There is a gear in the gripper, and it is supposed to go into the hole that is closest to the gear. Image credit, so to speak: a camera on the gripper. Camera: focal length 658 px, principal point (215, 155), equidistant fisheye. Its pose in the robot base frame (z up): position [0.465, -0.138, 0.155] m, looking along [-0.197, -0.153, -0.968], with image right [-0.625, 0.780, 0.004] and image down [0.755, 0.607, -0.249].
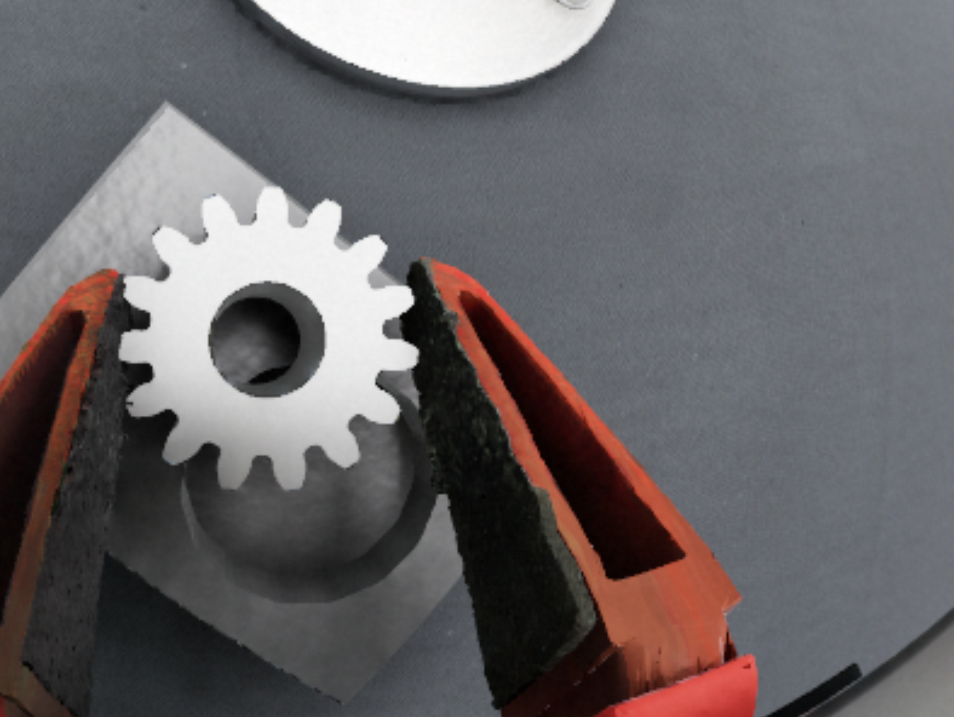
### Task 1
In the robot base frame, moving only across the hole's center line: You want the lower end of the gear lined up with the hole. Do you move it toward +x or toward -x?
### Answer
+x
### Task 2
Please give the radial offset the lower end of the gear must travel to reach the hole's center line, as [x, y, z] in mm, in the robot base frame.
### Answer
[14.6, 24.9, 0.0]
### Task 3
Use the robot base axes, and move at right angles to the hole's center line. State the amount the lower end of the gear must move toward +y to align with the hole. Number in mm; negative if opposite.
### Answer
25
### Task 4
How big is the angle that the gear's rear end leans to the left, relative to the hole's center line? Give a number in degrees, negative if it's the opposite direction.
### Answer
0.2
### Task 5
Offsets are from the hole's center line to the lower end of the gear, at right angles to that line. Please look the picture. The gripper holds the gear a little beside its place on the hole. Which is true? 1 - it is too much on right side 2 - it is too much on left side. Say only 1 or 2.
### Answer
2
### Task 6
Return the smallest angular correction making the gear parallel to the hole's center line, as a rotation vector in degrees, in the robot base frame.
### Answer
[-1, 1, 0]
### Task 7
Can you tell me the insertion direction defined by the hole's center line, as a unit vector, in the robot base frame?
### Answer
[0.00, 0.00, -1.00]
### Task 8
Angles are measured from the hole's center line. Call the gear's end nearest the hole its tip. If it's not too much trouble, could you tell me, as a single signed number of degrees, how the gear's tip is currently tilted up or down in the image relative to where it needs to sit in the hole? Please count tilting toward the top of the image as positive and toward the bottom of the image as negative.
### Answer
-1.9°
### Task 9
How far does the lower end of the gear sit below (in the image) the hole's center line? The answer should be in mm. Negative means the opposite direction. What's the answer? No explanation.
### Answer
-27
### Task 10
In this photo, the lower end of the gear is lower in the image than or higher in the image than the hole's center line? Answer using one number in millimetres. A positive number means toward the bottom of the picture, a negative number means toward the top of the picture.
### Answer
-27
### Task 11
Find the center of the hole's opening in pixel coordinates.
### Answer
(313, 488)
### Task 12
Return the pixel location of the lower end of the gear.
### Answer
(255, 340)
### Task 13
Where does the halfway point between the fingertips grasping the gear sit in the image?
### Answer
(262, 307)
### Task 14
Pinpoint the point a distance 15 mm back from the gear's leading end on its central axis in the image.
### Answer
(262, 340)
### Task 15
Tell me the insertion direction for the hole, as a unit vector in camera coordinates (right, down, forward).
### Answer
[0.00, 0.25, 0.97]
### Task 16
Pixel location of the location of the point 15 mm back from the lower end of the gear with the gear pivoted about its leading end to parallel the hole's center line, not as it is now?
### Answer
(262, 343)
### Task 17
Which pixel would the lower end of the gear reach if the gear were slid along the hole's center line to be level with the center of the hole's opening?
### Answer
(255, 340)
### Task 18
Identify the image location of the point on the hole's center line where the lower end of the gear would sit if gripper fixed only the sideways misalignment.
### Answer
(315, 490)
